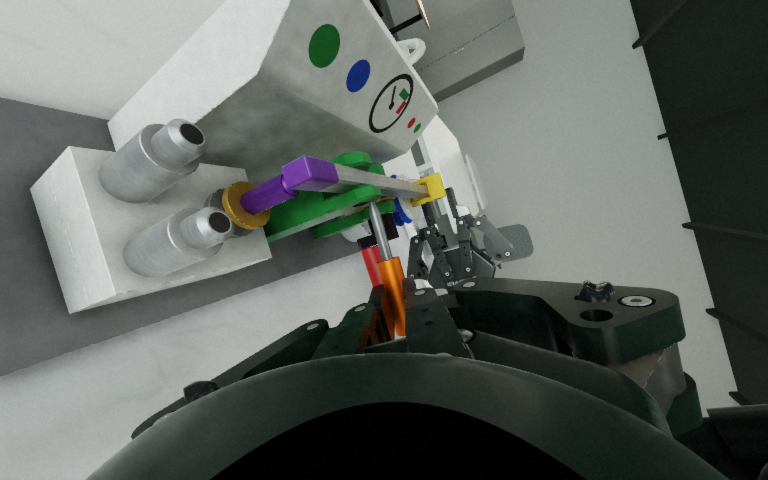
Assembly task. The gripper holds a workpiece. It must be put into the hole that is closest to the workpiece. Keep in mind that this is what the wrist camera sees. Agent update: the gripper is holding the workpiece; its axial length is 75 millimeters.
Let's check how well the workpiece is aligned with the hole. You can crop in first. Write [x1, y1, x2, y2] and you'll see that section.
[330, 160, 430, 260]
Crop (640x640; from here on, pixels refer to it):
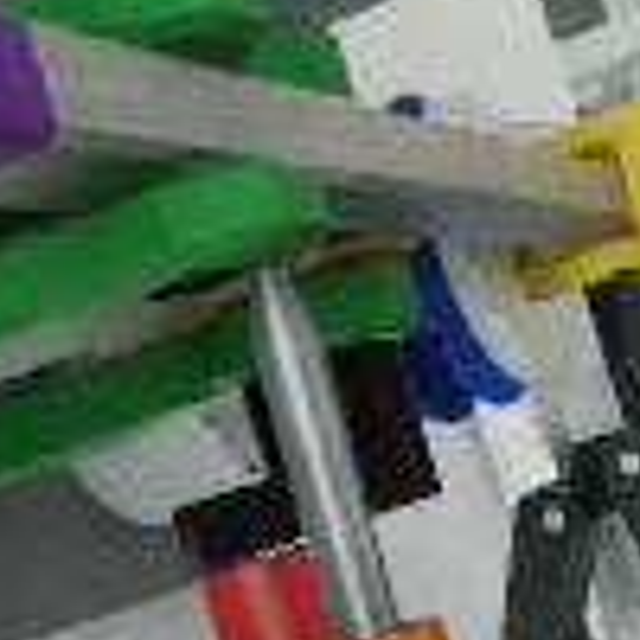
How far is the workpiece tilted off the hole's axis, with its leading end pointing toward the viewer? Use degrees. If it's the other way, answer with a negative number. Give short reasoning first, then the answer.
If it were straight, the workpiece would be seen about 81° from end-on
It's seen about 82° from end-on
Its rear end leans 82 - 81 = 1° away from the viewer, so its leading end points toward the viewer
So: 1
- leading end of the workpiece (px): [266, 273]
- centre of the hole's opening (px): [197, 283]
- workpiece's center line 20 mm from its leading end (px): [328, 493]
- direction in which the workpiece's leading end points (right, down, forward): [-0.27, -0.96, -0.01]
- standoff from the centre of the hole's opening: 1.2 mm
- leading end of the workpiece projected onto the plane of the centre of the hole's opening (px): [262, 259]
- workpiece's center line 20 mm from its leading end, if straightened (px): [333, 491]
